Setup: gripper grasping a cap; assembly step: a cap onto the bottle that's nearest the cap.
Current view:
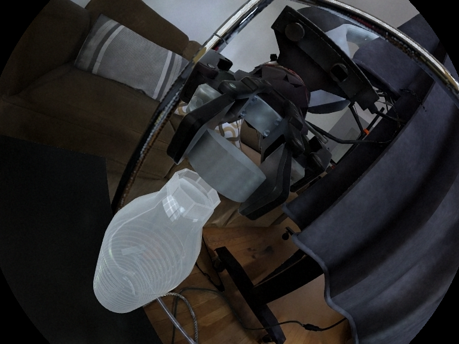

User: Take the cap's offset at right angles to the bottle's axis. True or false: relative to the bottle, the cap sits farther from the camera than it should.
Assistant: False
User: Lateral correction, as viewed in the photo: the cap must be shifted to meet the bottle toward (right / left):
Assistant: Left
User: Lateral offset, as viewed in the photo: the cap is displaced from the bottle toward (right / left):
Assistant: Right
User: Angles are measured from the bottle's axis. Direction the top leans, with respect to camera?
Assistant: Away from the camera.
